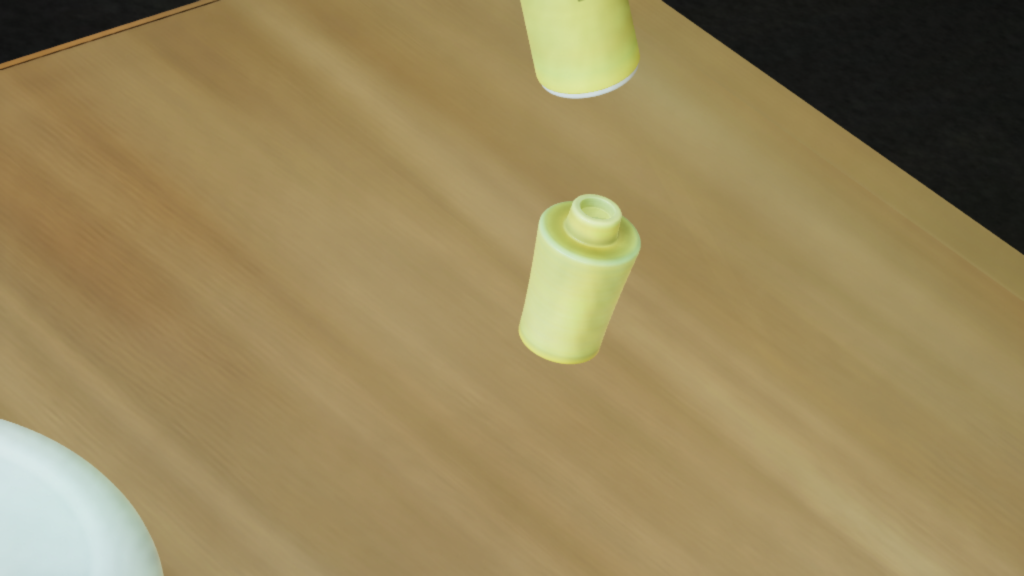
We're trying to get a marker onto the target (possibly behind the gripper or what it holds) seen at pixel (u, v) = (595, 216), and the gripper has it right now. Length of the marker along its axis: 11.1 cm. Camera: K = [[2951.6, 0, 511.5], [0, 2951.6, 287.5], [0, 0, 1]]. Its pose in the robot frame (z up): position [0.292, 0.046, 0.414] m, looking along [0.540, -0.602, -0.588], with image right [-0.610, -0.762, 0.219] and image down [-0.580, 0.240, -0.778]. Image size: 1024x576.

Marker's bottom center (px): (589, 71)
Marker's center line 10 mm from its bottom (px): (579, 23)
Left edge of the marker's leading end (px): (538, 75)
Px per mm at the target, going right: 5.7
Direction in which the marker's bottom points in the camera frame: [0.20, 0.80, 0.57]
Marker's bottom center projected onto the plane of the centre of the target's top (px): (556, 186)
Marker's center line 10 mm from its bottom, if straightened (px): (603, 23)
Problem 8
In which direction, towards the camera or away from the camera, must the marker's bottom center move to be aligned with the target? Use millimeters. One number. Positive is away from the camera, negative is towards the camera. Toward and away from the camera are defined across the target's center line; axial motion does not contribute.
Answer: -5.6
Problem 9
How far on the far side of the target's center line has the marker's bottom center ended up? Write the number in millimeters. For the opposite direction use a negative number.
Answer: 5.6
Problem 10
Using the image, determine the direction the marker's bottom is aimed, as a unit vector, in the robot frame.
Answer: [-0.27, -0.30, -0.91]
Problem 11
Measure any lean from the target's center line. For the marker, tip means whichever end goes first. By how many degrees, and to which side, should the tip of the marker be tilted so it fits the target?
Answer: 24° to the left
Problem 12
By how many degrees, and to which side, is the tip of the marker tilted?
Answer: 24° to the right
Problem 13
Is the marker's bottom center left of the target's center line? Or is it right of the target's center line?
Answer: Left
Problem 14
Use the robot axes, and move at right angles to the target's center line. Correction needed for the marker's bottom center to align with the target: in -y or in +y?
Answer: -y
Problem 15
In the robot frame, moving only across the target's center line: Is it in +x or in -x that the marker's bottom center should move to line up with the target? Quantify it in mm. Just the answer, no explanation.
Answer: -x, 9.7 mm
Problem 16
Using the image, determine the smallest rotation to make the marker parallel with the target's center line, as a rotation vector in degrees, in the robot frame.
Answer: [18, -16, 0]
